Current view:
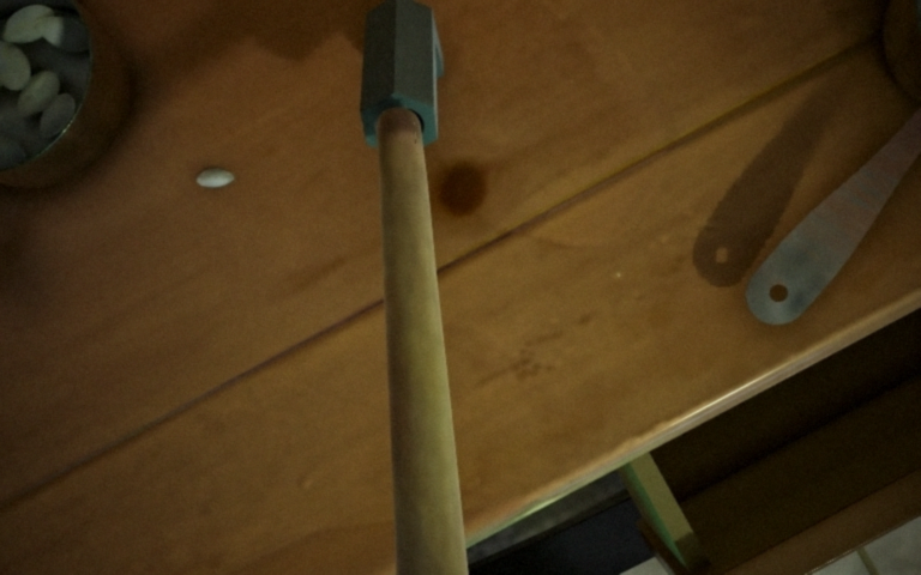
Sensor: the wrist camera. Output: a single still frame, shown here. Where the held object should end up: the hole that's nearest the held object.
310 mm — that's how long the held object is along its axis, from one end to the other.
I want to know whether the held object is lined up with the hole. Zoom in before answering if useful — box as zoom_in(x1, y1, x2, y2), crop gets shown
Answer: zoom_in(270, 10, 470, 210)
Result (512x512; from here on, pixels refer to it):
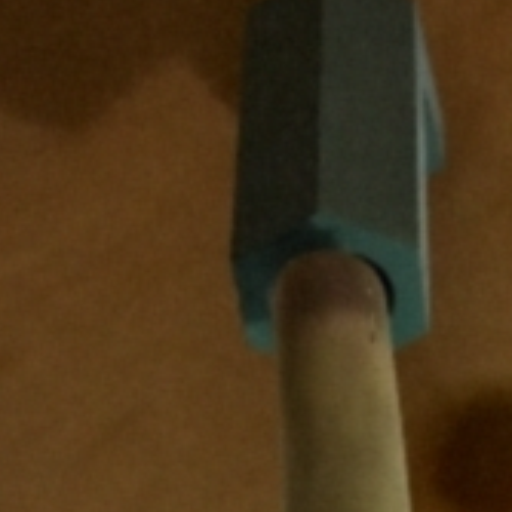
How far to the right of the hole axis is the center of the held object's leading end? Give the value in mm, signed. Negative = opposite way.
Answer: 0
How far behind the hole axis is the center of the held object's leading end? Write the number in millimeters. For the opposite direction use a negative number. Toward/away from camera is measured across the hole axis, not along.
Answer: -7
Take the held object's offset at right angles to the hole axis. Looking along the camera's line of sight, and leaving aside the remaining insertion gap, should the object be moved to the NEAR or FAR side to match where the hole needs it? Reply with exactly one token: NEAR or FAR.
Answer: FAR
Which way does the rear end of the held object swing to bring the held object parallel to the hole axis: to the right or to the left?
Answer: Left
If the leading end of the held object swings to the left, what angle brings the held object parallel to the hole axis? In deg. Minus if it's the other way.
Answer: -3
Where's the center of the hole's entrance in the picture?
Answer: (331, 298)
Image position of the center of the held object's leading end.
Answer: (327, 282)
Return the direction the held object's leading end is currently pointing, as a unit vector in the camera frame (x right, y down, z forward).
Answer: [-0.10, -0.73, 0.67]
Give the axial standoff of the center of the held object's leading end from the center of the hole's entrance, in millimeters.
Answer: 5 mm
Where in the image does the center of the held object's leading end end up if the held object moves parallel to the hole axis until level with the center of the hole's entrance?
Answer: (328, 248)
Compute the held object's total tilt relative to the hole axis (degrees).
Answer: 5°
